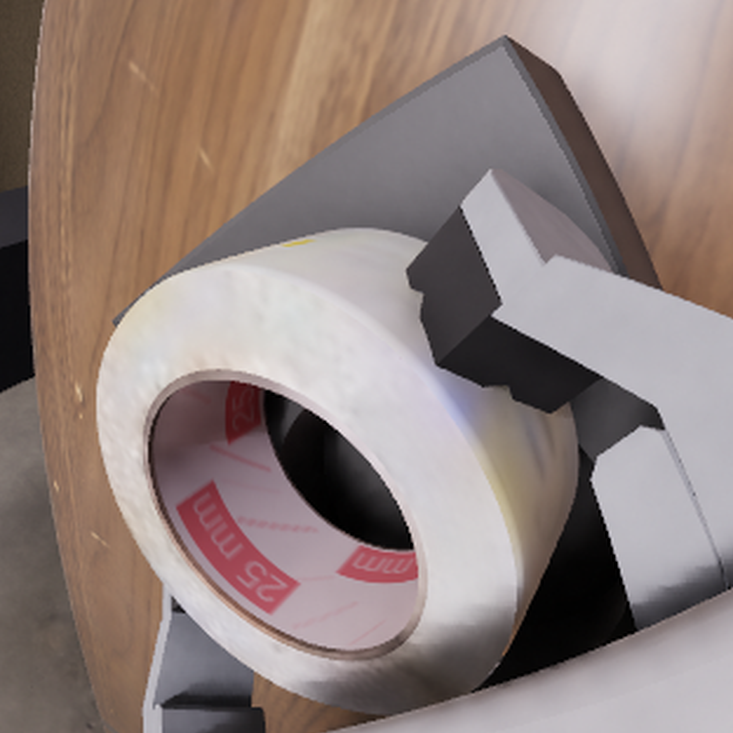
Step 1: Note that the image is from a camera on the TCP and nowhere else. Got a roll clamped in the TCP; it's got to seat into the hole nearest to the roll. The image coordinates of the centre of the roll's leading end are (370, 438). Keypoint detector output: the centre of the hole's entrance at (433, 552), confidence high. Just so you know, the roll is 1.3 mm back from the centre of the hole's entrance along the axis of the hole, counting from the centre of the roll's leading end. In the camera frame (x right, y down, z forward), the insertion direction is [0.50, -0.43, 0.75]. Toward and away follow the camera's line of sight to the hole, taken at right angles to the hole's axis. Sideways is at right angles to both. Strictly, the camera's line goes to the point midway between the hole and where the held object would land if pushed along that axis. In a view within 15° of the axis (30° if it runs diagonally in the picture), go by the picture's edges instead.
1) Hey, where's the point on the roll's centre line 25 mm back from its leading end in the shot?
(277, 518)
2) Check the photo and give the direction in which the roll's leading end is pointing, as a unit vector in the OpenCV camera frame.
[0.52, -0.41, 0.75]
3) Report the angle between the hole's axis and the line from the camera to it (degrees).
45 degrees
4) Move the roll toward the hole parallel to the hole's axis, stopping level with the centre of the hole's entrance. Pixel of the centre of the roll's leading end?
(374, 434)
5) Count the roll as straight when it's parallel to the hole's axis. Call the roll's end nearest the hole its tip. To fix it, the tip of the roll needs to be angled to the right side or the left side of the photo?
It needs to be angled to the left side.
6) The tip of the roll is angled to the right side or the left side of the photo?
It is angled to the right side.
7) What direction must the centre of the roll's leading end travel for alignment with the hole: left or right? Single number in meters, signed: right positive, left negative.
0.0204
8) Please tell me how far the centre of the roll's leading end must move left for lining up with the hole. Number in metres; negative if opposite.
-0.0204
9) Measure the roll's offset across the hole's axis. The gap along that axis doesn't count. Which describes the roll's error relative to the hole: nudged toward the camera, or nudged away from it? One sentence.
It's nudged toward the camera.
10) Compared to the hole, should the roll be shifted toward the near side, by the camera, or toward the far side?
Toward the far side, 12.5 mm.
